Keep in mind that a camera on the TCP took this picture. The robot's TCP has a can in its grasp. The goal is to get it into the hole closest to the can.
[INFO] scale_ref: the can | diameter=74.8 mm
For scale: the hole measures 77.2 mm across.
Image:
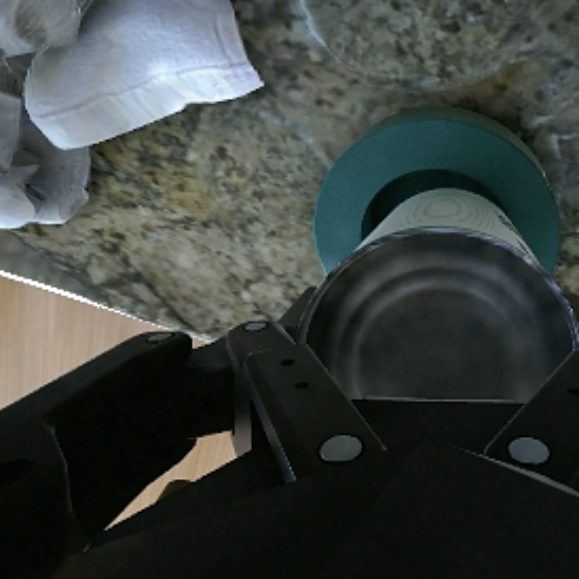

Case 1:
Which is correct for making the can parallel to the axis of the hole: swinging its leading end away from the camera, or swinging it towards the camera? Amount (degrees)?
16 degrees towards
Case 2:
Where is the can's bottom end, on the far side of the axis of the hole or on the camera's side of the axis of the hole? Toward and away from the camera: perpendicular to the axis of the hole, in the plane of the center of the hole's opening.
far side
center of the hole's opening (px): (436, 241)
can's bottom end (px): (447, 262)
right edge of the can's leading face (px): (522, 272)
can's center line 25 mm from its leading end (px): (446, 276)
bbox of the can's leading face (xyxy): [371, 186, 523, 335]
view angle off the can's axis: 14 degrees
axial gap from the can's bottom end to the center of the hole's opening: 10.7 mm
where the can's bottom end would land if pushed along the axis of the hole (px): (448, 251)
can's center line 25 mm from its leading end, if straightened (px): (444, 291)
